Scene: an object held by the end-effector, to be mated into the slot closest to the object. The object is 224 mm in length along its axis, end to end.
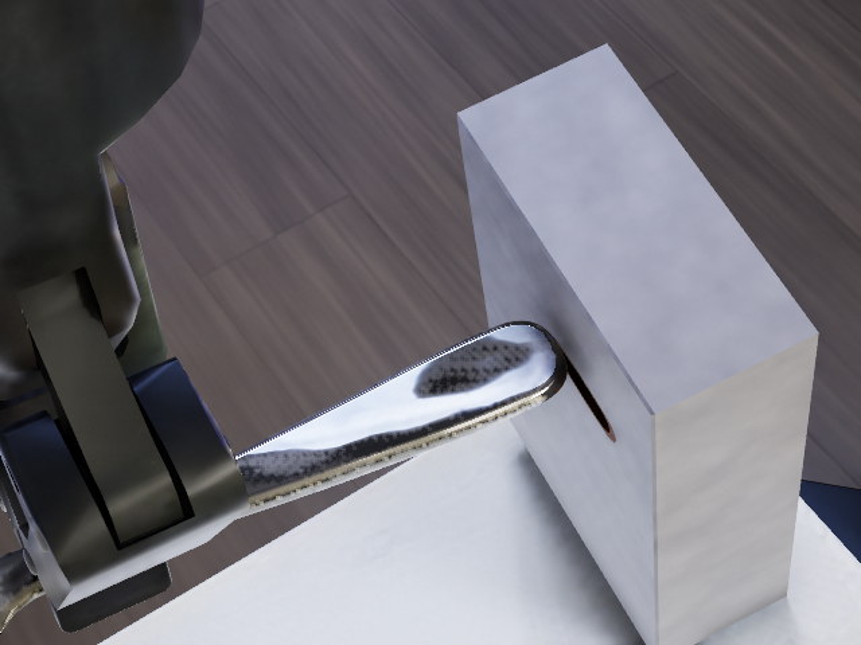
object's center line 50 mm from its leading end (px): (322, 451)
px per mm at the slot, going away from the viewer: 1.1
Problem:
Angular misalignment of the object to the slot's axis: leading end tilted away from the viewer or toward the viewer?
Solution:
away
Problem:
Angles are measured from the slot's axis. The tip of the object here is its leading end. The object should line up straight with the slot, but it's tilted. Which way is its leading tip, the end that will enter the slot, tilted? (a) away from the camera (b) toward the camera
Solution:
a
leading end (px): (558, 346)
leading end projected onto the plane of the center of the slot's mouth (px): (563, 344)
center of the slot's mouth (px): (583, 389)
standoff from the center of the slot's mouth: 1 mm
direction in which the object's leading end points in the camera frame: [0.90, -0.39, 0.18]
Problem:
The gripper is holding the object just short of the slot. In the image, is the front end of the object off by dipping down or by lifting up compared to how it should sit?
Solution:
down
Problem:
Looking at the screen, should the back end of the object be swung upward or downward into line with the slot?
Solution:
downward
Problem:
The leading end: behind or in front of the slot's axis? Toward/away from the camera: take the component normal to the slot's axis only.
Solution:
in front
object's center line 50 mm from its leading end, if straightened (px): (325, 460)
